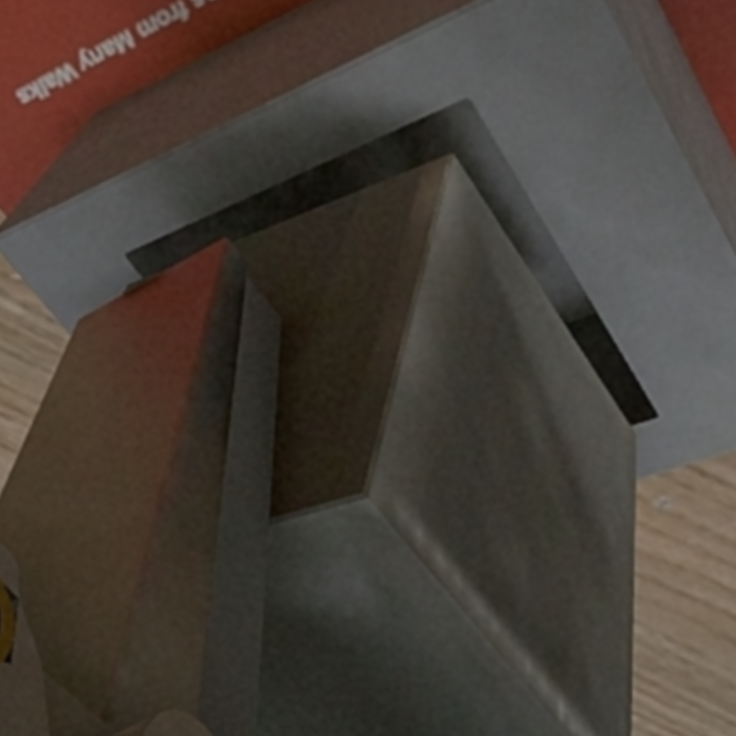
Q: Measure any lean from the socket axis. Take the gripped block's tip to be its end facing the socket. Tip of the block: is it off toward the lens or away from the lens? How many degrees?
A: Toward the lens, 5°

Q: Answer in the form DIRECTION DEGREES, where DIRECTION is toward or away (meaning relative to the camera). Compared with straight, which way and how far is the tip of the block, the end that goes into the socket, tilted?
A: toward 5

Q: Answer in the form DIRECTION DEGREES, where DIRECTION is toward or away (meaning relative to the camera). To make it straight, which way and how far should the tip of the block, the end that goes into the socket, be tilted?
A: away 5

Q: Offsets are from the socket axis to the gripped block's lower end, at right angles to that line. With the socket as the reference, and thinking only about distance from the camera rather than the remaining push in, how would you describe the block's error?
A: Closer to the camera than the target
